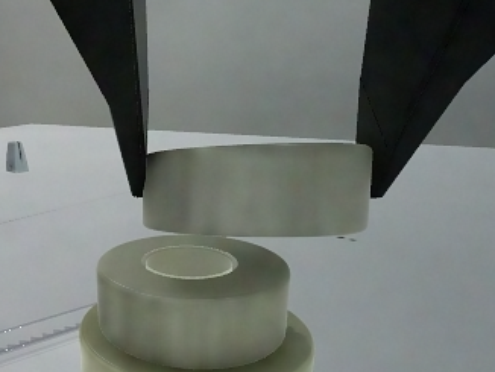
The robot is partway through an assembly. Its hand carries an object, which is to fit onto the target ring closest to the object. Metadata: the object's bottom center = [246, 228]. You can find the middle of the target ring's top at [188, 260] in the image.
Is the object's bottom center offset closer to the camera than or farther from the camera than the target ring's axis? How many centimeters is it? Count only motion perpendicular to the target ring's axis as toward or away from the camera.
Closer, 0.49 cm
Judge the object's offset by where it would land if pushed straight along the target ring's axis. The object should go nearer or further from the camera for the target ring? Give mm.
Further, 4.9 mm.
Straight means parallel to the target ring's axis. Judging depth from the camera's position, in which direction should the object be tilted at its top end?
Toward the camera's position
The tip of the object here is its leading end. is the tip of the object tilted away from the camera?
no
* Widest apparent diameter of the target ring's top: 193 px
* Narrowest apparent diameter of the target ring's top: 66 px
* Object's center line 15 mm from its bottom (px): [248, 163]
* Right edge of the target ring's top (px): [290, 264]
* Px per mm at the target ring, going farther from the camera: 1.4
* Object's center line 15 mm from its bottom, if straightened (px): [249, 164]
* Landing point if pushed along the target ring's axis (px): [243, 270]
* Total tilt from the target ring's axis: 12°
